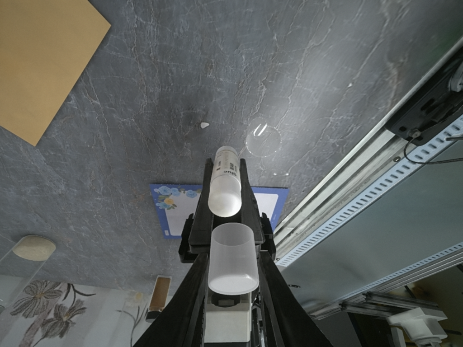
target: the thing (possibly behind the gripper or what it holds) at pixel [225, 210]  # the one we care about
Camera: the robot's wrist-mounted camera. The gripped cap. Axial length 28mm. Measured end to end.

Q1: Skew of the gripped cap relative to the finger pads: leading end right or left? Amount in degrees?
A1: left, 1 degree
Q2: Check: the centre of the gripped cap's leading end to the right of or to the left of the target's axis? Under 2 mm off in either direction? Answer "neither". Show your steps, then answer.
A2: Leading end at (232, 235), target at (225, 210)
Gap along the axis ≈ 18.0 mm
Pushed straight on, it lands at (231, 212)
Its miss has a component of 6.4 px right
Scale that way ≈ 1.46 px/mm
Offset = 6.4 / 1.46 = 4.4 mm
So: right
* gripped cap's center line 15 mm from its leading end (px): (233, 259)
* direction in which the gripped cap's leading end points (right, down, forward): [-0.01, -0.62, 0.78]
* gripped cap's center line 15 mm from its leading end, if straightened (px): (233, 259)
